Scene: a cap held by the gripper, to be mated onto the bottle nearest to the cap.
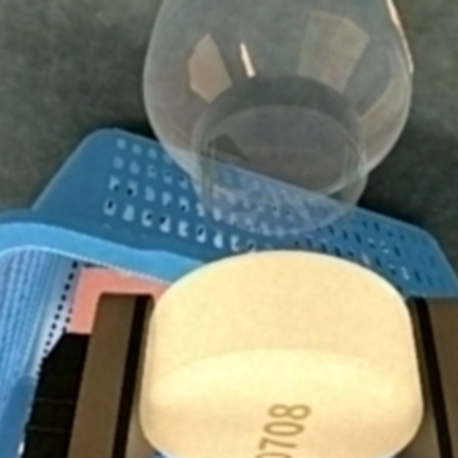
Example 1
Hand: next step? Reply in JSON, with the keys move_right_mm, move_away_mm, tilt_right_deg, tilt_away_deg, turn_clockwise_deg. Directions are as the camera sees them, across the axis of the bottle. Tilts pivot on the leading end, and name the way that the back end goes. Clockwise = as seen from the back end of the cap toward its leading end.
{"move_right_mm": 0.1, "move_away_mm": 10.5, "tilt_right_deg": -1, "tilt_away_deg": 0, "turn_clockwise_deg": 0}
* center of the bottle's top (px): (279, 204)
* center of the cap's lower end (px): (279, 329)
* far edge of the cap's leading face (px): (279, 392)
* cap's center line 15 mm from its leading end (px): (281, 426)
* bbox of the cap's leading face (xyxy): [150, 245, 408, 391]
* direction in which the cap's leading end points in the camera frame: [0.03, -0.72, 0.69]
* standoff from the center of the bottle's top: 34 mm
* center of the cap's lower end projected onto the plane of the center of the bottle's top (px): (278, 162)
